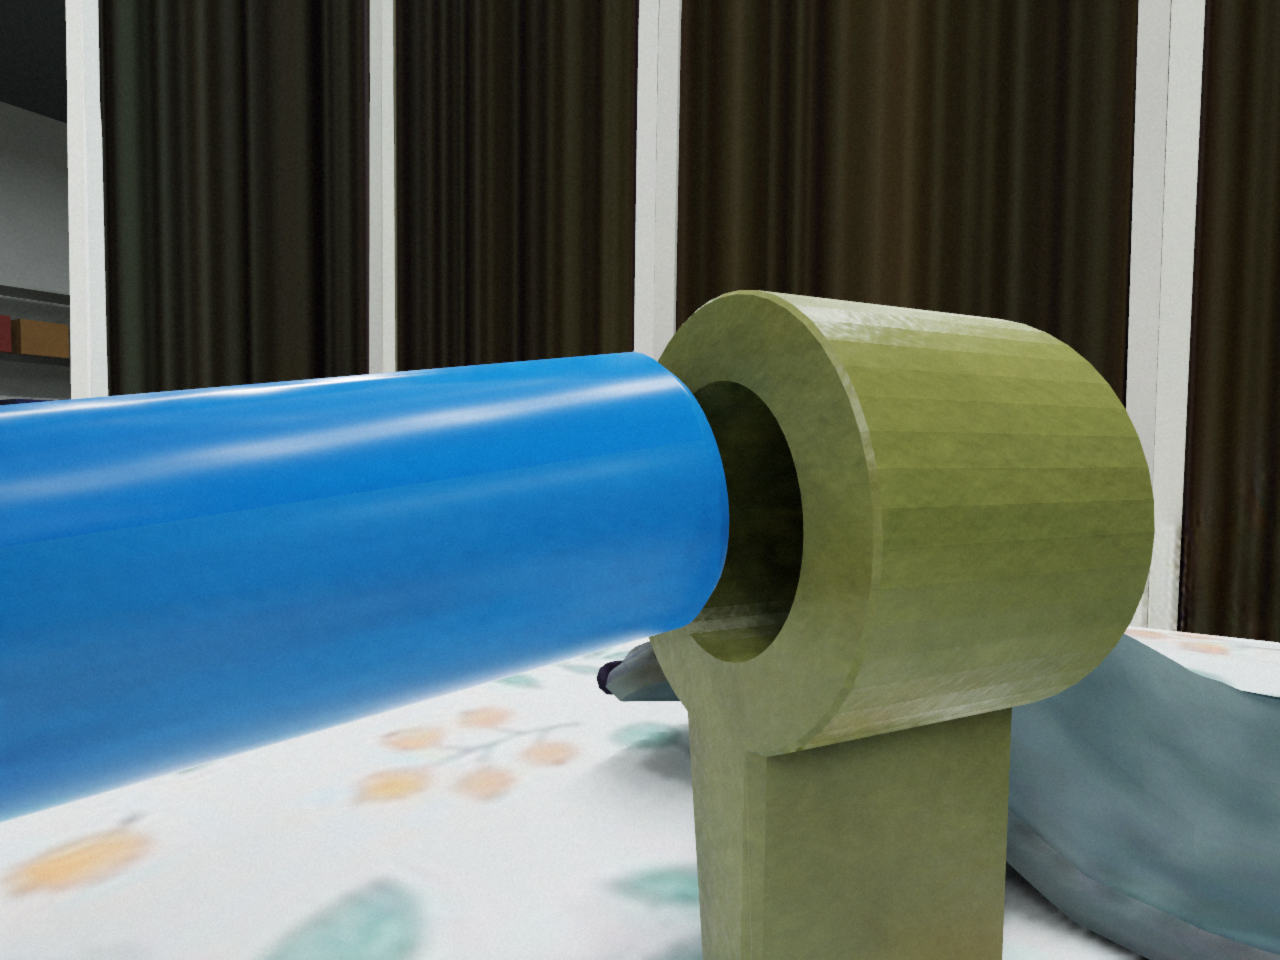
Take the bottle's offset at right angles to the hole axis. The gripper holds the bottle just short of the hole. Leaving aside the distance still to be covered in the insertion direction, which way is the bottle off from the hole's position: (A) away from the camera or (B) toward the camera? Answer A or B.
A
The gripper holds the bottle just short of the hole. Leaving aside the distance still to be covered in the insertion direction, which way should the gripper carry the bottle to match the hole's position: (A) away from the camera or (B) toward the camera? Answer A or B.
B
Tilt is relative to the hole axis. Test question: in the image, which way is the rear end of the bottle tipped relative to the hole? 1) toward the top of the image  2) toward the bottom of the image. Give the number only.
2
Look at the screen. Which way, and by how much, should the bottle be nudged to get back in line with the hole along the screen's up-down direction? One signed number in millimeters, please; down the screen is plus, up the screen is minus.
+4.3 mm
